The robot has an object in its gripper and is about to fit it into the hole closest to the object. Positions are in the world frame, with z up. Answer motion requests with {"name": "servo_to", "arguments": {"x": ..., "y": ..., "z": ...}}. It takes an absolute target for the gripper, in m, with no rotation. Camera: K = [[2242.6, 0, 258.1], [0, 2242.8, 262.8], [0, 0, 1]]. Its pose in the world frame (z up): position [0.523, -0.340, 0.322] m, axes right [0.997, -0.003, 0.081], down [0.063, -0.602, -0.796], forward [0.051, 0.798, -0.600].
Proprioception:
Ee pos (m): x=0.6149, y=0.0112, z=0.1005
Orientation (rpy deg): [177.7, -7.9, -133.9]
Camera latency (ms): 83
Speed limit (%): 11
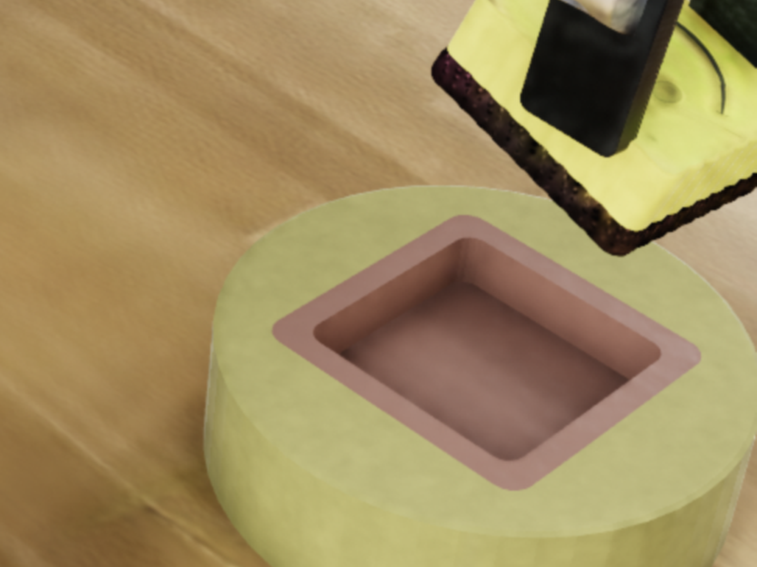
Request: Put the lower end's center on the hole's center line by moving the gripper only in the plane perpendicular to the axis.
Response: {"name": "servo_to", "arguments": {"x": 0.6036, "y": 0.0189, "z": 0.1005}}
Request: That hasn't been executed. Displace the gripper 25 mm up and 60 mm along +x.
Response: {"name": "servo_to", "arguments": {"x": 0.6749, "y": 0.0112, "z": 0.1255}}
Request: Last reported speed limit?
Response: 11%
